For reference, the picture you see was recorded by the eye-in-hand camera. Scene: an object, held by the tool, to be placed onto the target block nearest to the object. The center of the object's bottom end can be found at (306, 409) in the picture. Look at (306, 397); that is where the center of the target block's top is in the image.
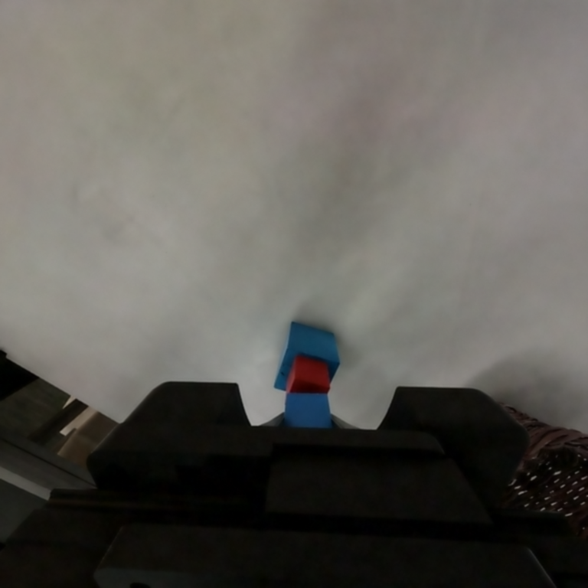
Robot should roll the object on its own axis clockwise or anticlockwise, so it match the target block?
clockwise
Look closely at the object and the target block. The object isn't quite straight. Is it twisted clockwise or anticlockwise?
anticlockwise
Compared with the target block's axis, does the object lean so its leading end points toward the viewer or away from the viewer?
away
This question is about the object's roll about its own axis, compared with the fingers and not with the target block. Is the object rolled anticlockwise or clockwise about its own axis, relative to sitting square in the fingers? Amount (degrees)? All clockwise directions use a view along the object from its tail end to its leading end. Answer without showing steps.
anticlockwise, 1 degree
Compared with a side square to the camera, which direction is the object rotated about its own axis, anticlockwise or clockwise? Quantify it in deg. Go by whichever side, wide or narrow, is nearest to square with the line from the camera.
clockwise, 1 degree
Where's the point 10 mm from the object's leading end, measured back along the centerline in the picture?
(307, 421)
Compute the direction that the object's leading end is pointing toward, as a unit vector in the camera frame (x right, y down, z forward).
[0.05, -0.25, 0.97]
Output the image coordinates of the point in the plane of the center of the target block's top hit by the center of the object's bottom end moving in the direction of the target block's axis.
(306, 397)
